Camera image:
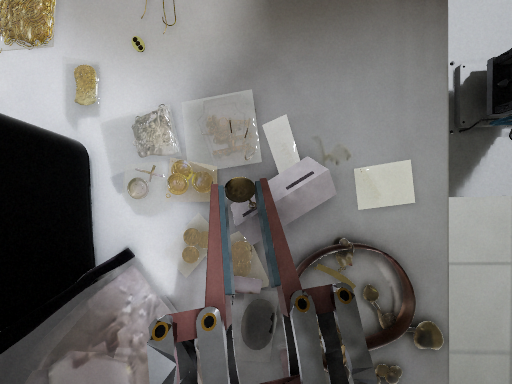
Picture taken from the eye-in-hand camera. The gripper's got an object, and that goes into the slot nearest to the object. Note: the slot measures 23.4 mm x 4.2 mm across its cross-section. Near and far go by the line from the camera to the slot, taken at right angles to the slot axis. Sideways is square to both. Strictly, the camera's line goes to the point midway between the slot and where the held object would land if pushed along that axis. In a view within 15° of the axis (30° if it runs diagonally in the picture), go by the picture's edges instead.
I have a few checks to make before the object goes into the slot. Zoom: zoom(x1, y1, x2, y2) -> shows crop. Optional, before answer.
zoom(220, 140, 320, 240)
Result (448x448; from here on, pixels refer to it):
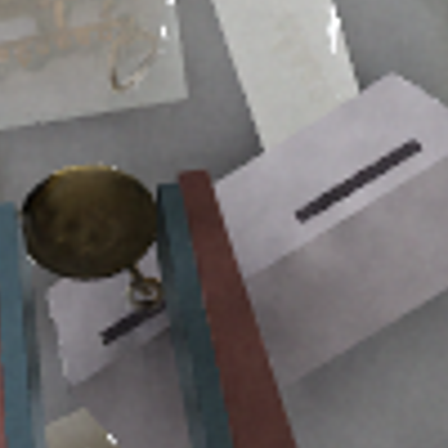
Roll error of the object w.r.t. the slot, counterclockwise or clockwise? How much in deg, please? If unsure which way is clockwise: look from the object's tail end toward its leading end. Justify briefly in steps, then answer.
Across its leading end, its midline runs from (140, 313) to (169, 299)
Matched to the slot, that would run from (141, 315) to (169, 297)
So it's rolled about 9° clockwise
Answer: 9 deg clockwise
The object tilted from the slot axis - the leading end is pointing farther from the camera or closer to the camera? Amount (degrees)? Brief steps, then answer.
If it were straight, the object would be seen about 53° from end-on
It's seen about 48° from end-on
Its tail end leans 53 - 48 = 5° closer to the camera, so its leading end points farther from the camera
Answer: 5 deg farther
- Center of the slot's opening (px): (159, 304)
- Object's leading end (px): (155, 306)
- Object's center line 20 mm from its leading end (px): (92, 228)
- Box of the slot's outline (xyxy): [99, 263, 219, 346]
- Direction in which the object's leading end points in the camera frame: [0.46, 0.64, 0.61]
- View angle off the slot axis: 53 deg
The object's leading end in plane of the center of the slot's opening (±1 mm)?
Yes
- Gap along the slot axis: 0.2 mm
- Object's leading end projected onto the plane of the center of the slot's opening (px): (155, 307)
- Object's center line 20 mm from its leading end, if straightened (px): (92, 221)
